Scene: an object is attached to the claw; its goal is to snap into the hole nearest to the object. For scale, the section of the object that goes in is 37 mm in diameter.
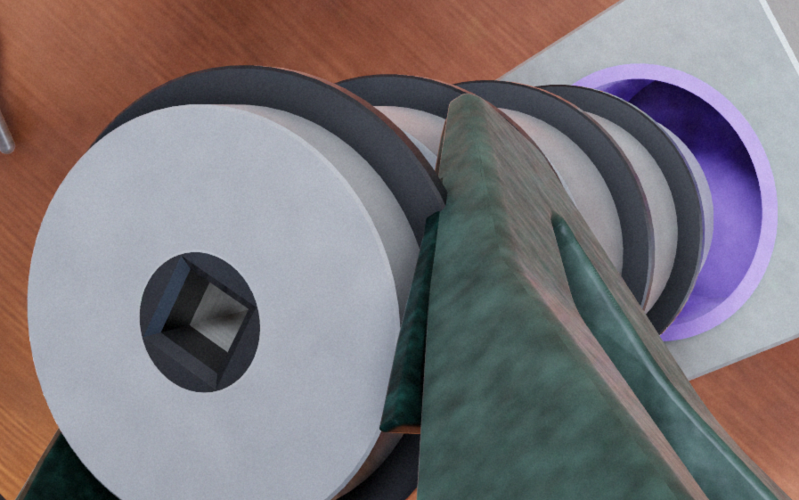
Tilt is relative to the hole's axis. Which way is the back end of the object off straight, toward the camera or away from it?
Toward the camera, by 15°.

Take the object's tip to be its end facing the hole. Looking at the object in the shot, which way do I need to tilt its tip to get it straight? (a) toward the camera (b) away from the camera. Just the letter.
a

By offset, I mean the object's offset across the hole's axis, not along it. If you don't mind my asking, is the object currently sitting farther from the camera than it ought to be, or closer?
farther

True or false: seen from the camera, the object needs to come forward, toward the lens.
True
